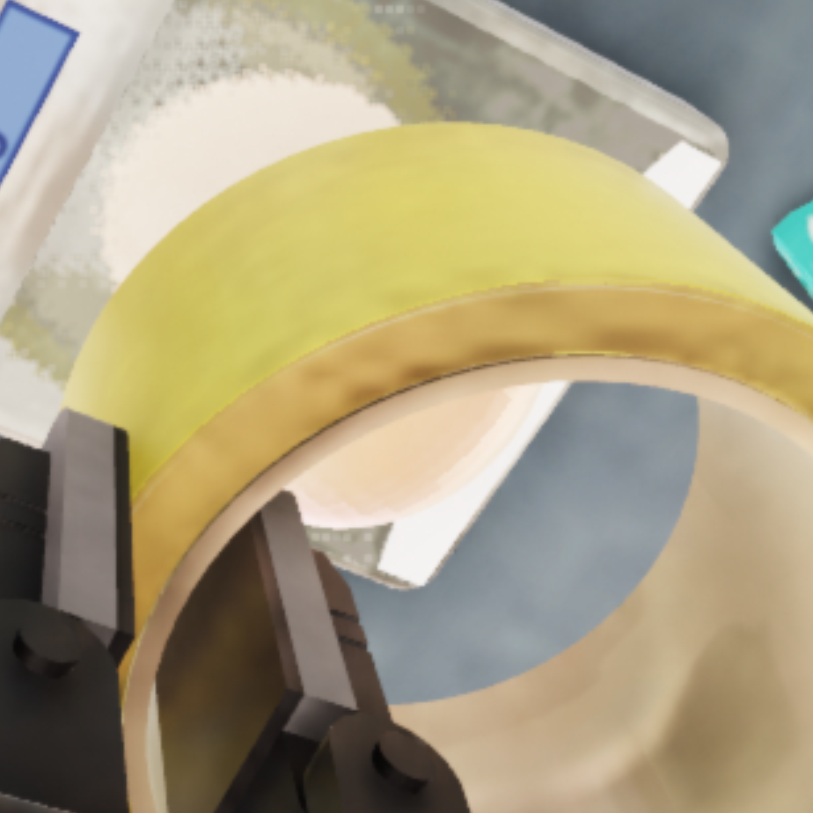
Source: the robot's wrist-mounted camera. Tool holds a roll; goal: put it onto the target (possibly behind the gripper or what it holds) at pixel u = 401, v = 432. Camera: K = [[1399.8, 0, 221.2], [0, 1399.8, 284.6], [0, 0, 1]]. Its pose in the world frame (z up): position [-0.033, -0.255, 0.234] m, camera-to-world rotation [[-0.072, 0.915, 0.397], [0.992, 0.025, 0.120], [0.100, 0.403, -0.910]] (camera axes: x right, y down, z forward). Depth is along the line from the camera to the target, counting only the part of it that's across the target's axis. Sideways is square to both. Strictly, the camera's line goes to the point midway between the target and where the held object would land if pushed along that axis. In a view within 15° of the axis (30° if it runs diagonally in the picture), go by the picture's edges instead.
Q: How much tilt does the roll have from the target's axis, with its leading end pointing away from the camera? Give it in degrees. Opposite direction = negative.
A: 1
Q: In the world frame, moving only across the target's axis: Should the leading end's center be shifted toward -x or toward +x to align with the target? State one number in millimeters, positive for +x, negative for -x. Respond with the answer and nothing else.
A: -6
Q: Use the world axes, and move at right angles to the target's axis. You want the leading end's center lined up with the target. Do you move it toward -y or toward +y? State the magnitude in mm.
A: -y, 3 mm
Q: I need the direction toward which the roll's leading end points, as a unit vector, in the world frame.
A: [0.02, 0.00, -1.00]
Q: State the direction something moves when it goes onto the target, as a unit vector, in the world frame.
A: [0.00, 0.00, -1.00]
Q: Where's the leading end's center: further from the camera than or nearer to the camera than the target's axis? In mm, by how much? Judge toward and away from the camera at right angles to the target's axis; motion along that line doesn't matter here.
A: Further, 6 mm
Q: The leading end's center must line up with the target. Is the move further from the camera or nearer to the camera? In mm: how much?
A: Nearer, 6 mm
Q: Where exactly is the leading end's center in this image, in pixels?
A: [417, 471]
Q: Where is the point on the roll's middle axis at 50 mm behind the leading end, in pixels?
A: [522, 709]
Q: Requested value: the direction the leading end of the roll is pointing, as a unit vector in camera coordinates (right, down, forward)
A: [-0.10, -0.39, 0.92]
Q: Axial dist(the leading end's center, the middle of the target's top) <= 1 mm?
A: Yes
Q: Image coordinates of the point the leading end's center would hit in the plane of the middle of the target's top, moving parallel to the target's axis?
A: [415, 468]
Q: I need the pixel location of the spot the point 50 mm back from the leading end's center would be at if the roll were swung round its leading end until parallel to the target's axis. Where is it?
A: [523, 715]
